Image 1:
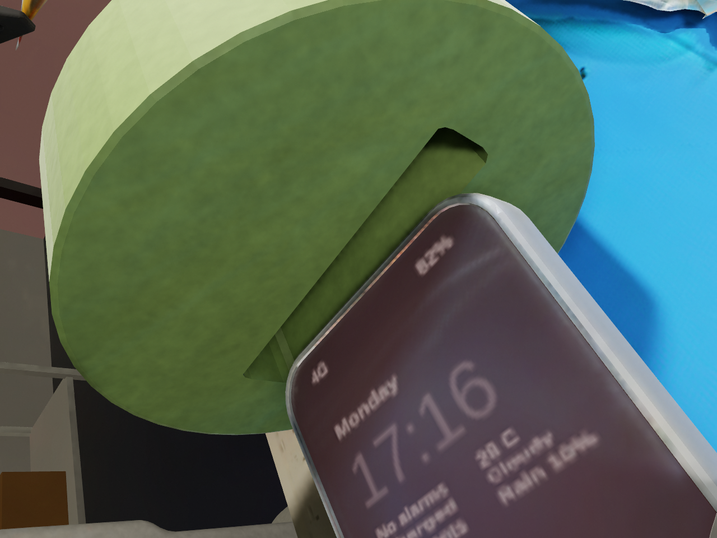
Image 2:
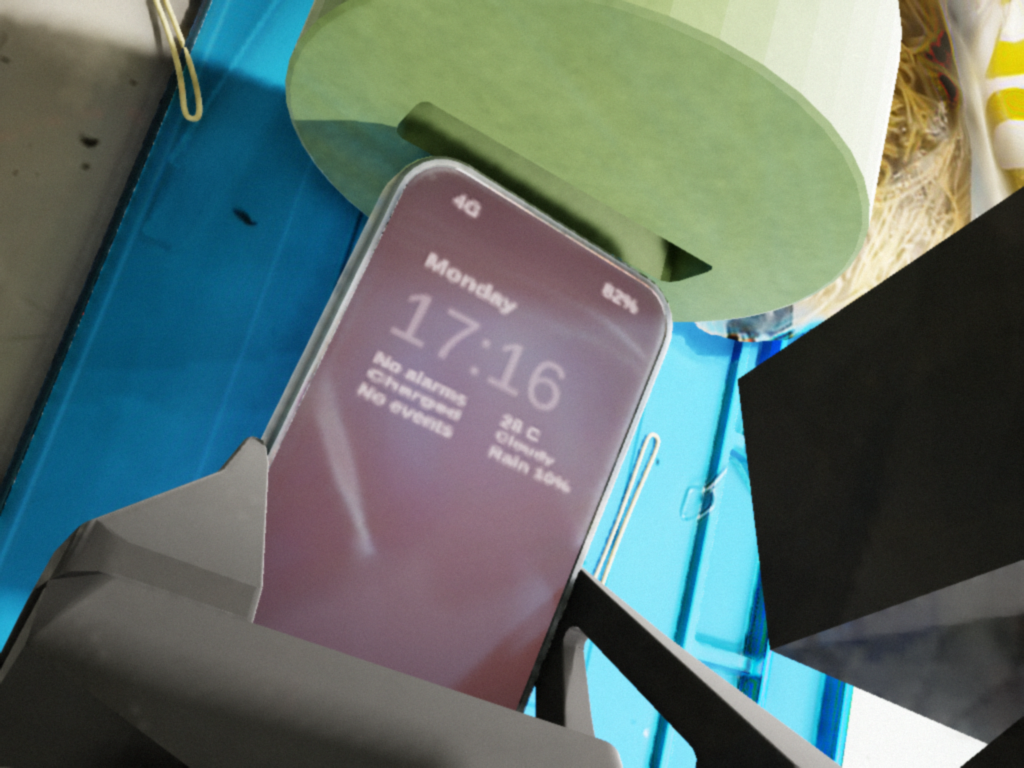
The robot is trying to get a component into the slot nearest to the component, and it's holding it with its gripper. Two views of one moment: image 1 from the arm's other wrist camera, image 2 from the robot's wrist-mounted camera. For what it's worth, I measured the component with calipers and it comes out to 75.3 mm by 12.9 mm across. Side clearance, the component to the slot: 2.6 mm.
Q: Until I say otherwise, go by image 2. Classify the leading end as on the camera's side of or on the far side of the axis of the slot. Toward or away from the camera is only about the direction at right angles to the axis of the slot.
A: far side
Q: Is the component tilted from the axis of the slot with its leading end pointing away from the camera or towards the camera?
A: towards
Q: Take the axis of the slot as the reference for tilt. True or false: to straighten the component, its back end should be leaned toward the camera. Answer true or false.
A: true
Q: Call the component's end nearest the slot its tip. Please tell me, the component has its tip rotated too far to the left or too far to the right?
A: Too far to the right.
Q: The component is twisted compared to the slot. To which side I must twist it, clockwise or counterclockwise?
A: Clockwise
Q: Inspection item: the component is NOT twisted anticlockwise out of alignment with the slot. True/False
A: False
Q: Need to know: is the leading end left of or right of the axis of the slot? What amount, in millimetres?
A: left, 0.4 mm
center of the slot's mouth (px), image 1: (357, 274)
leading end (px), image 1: (374, 288)
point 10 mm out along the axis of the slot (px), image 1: (374, 304)
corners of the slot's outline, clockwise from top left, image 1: (442, 123), (493, 153), (296, 384), (240, 377)
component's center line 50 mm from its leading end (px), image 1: (486, 489)
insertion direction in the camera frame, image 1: [-0.38, -0.68, 0.63]
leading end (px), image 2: (553, 226)
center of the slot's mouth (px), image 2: (561, 204)
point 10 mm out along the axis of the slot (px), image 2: (550, 242)
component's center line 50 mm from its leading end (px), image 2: (466, 424)
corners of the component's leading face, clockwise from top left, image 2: (430, 162), (448, 147), (669, 286), (640, 292)
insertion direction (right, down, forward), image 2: [0.27, -0.93, 0.25]
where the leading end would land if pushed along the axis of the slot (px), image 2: (559, 207)
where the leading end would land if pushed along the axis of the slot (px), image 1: (365, 274)
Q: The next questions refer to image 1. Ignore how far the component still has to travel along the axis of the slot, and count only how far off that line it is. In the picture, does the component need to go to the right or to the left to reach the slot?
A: It needs to go to the left.
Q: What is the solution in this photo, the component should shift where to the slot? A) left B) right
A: A
